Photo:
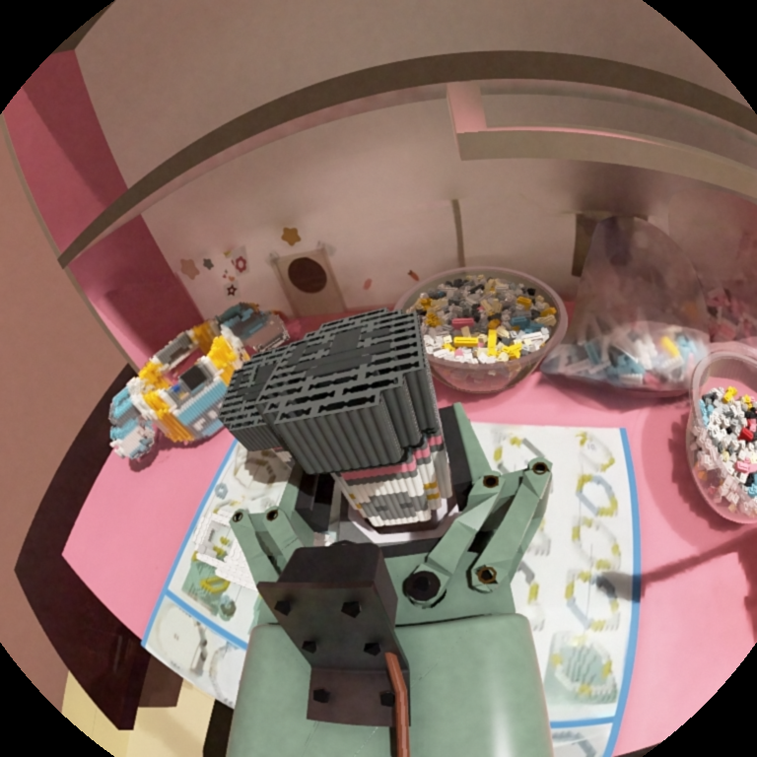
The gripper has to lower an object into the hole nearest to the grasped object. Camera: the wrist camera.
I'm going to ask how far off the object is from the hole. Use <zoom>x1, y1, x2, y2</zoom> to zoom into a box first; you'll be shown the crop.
<zoom>340, 290, 690, 640</zoom>
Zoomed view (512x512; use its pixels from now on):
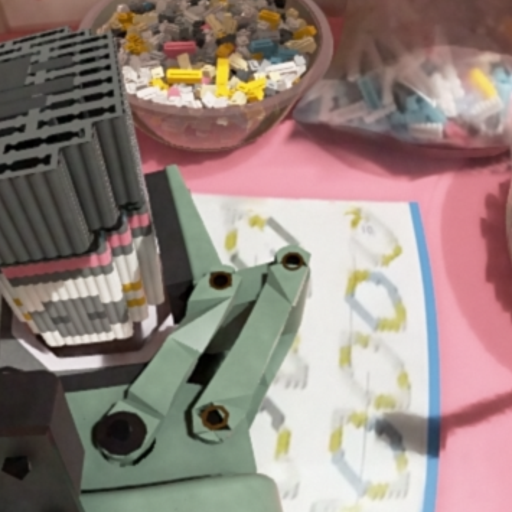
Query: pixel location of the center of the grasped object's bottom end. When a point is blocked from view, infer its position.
x=91, y=290
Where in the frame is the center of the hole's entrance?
x=95, y=293
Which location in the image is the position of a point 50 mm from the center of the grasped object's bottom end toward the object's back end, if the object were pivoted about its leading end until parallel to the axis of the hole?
x=65, y=229
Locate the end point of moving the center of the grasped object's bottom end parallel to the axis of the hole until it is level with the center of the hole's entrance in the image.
x=96, y=301
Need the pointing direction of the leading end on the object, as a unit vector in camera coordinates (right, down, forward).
[0.28, 0.81, 0.52]
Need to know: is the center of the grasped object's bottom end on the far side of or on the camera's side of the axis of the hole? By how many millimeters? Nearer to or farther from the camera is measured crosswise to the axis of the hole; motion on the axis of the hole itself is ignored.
camera's side, 3.9 mm
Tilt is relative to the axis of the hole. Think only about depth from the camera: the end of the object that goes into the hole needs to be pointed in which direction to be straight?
Away from the camera
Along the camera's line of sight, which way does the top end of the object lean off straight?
Away from the camera
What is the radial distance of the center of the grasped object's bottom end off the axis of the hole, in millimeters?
4.1 mm
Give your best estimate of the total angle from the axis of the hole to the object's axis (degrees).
12°
